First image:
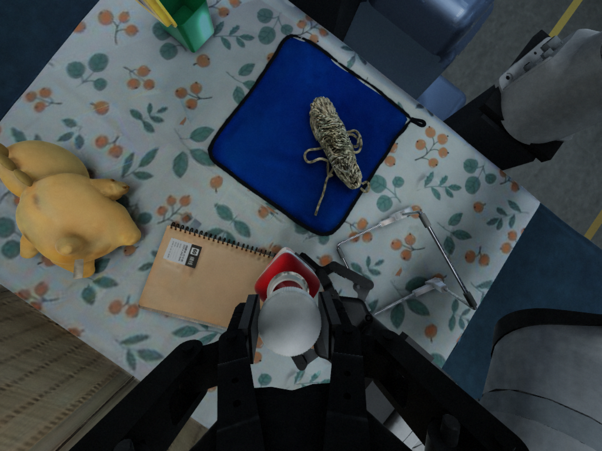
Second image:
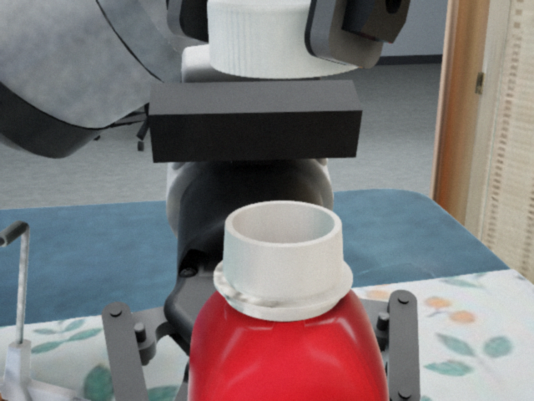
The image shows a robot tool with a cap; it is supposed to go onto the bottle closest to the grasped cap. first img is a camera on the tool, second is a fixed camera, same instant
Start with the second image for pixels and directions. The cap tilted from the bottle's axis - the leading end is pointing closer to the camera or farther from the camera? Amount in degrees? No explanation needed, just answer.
farther, 3°

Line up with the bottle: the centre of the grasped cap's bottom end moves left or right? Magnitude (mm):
left, 1.0 mm

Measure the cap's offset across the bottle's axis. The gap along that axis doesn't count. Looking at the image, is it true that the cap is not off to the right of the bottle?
No

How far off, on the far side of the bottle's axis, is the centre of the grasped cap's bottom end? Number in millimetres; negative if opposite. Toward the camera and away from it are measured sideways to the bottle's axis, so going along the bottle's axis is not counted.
1.4
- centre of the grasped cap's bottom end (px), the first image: [289, 316]
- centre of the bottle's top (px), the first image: [288, 297]
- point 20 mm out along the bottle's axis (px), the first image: [288, 303]
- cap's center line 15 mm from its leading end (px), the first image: [289, 322]
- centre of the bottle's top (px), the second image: [283, 221]
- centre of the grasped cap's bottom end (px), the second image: [288, 60]
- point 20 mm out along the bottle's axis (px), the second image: [283, 153]
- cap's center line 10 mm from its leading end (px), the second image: [287, 21]
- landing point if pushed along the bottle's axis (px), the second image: [286, 219]
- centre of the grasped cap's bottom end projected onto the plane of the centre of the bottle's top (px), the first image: [288, 299]
